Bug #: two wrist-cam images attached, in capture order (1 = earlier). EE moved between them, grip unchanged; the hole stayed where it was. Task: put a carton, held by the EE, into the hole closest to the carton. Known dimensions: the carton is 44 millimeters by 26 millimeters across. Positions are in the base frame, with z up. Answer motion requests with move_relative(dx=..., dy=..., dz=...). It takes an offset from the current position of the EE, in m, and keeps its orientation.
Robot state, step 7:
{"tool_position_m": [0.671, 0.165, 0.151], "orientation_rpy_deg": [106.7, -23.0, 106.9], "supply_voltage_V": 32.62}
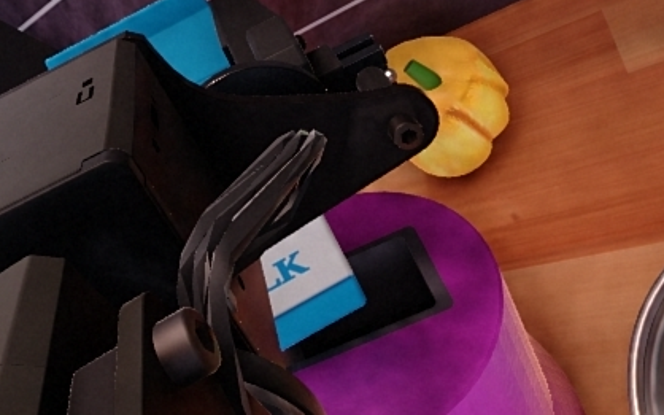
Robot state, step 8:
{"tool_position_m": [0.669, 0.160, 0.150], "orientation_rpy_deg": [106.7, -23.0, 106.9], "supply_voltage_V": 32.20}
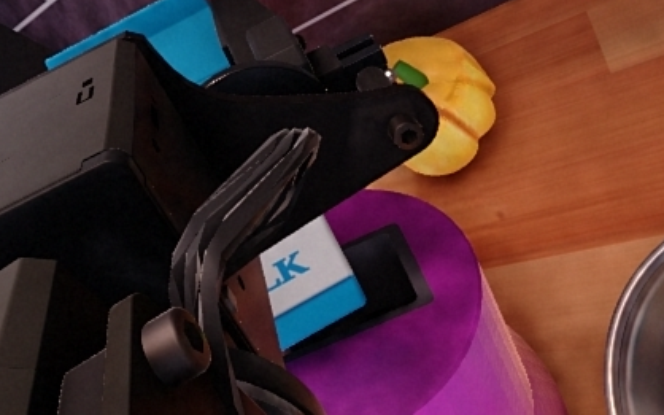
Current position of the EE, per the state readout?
[0.669, 0.160, 0.150]

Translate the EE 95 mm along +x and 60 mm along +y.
move_relative(dx=0.095, dy=0.060, dz=0.000)

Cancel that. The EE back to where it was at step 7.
move_relative(dx=0.002, dy=0.005, dz=0.001)
